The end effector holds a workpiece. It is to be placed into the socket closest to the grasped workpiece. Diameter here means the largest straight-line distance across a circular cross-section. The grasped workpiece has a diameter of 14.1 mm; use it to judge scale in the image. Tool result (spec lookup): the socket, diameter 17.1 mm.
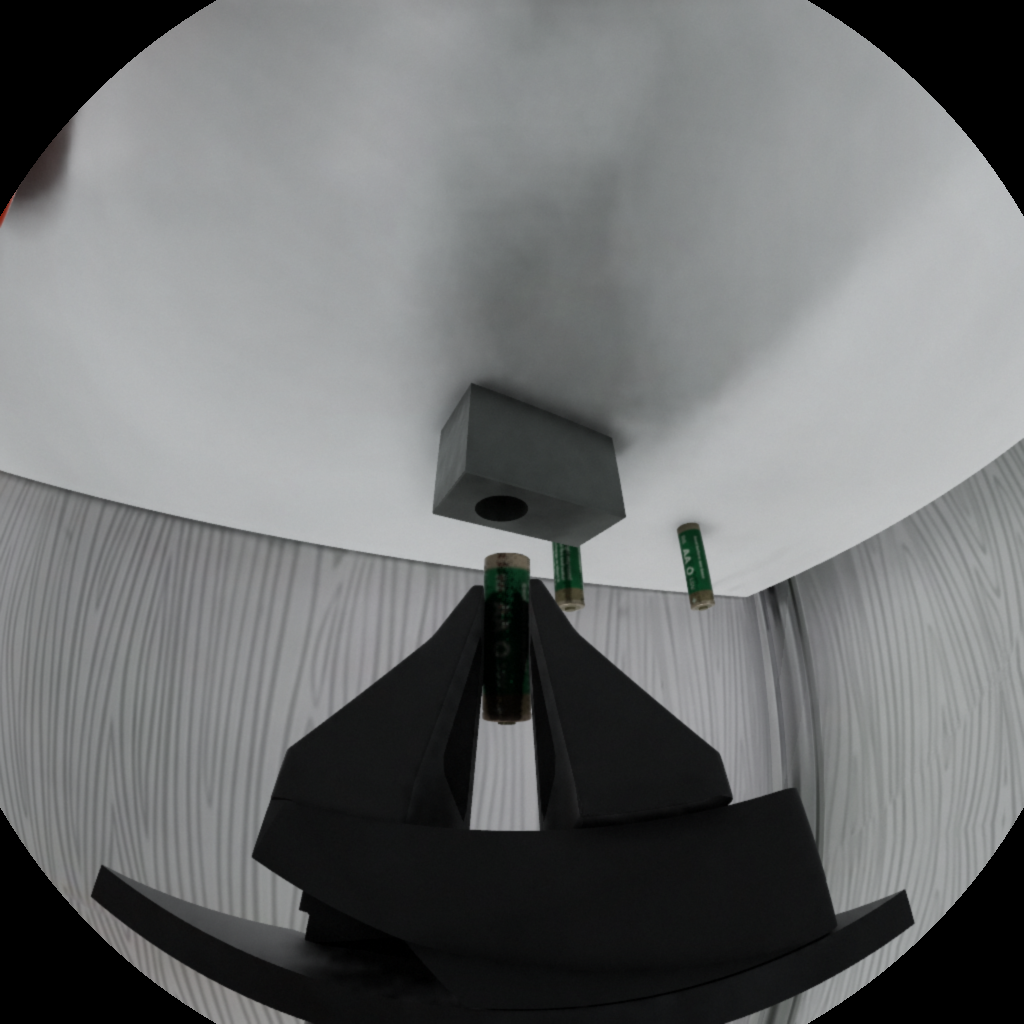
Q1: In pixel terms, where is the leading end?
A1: (507, 557)
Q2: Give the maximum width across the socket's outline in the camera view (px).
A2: 53
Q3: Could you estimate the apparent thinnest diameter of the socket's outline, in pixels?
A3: 26
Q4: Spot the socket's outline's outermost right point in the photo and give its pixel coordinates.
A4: (528, 509)
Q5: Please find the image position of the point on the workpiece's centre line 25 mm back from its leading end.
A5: (506, 638)
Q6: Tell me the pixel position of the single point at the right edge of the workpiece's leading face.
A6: (529, 557)
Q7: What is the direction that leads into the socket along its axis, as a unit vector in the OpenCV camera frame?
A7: [-0.01, -0.88, 0.48]
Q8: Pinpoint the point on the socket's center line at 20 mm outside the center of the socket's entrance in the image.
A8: (501, 567)
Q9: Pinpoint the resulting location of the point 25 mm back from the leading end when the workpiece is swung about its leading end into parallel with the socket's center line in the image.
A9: (507, 637)
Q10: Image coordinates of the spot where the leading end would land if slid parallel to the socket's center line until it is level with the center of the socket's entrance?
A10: (506, 512)
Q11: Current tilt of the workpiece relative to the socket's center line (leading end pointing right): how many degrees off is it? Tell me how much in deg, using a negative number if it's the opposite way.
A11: 1
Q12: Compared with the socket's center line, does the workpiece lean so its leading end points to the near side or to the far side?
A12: near side
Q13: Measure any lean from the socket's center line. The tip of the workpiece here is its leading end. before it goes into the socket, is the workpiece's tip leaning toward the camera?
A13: yes
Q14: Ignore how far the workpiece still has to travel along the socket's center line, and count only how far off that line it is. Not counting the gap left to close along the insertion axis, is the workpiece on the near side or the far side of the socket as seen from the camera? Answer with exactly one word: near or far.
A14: far
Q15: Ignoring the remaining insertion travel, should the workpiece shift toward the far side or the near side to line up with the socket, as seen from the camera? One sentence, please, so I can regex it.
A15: It should shift toward the near side.
